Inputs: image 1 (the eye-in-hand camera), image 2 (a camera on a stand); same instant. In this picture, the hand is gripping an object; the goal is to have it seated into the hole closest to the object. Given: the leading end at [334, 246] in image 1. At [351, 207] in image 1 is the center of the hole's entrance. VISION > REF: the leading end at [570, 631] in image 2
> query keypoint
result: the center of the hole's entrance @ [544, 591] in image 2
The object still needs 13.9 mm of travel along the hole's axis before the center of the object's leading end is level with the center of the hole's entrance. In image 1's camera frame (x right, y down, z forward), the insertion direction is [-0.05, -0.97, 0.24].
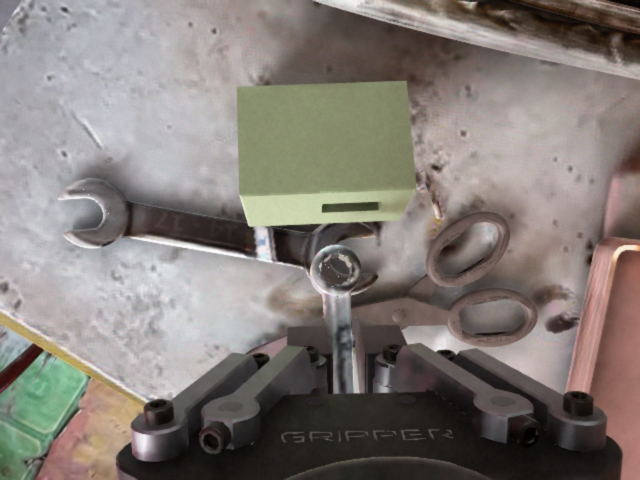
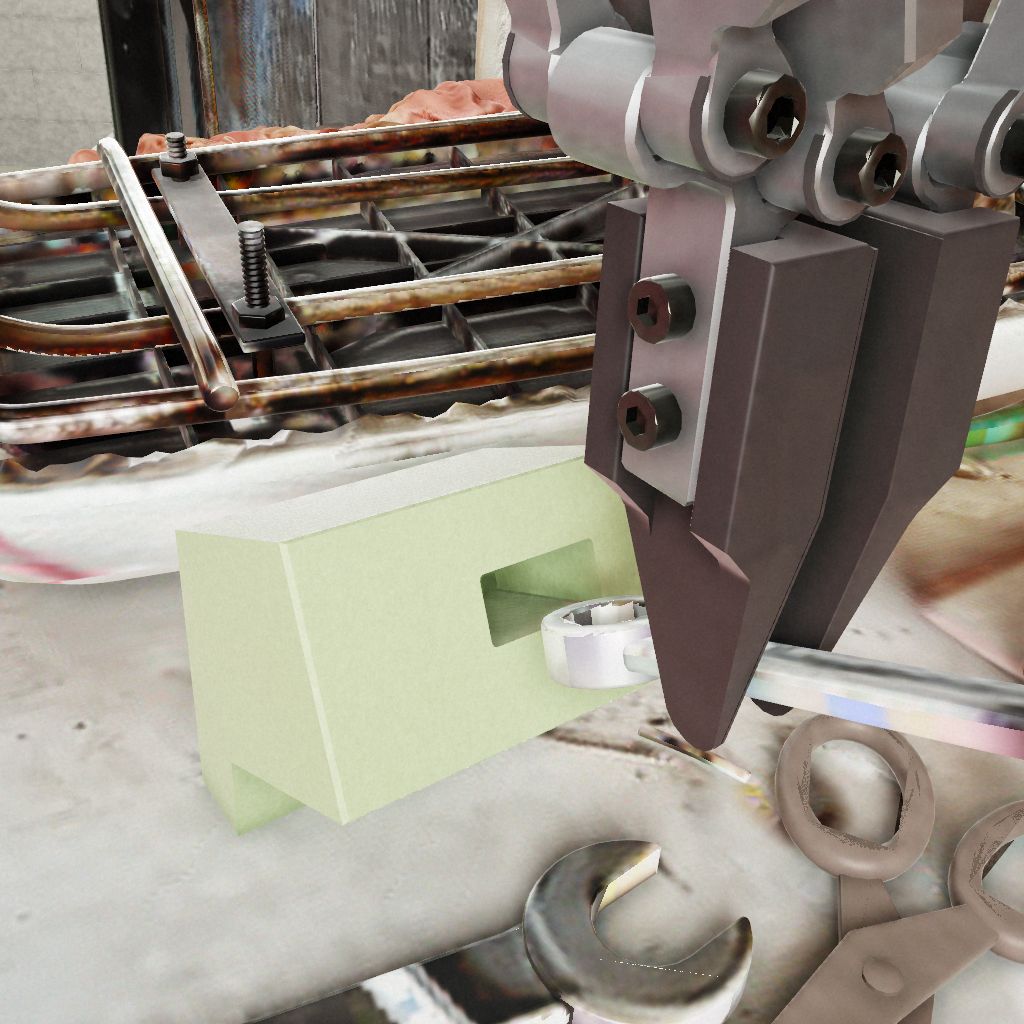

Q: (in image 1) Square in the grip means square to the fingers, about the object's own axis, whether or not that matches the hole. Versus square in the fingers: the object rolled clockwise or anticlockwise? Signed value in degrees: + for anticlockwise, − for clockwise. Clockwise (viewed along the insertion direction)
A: -3
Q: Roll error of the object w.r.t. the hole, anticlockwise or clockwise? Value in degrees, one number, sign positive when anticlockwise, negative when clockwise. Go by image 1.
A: -3
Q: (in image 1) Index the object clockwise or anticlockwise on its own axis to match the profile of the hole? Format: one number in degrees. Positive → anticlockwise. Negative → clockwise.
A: +3
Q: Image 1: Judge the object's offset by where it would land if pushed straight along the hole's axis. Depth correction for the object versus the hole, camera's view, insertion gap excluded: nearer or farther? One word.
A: nearer
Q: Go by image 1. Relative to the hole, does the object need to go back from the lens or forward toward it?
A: Forward toward the lens, 2 mm.
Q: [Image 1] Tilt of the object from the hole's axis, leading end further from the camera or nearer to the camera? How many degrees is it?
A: 0°
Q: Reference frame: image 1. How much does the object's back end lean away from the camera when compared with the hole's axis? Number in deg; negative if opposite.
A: 0
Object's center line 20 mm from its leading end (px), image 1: [337, 301]
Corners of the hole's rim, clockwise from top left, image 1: [322, 204], [382, 201], [379, 210], [321, 212]
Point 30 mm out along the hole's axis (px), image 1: [356, 288]
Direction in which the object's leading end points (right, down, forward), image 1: [-0.05, -0.97, 0.24]
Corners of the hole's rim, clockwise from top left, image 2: [478, 575], [591, 537], [603, 605], [493, 648]
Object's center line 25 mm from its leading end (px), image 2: [702, 656]
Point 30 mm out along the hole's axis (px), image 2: [686, 611]
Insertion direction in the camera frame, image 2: [-0.58, -0.03, 0.81]
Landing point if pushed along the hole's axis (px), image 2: [510, 620]
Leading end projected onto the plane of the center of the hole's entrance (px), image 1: [332, 210]
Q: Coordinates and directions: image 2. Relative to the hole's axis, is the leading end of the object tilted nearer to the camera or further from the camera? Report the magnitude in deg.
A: 0°
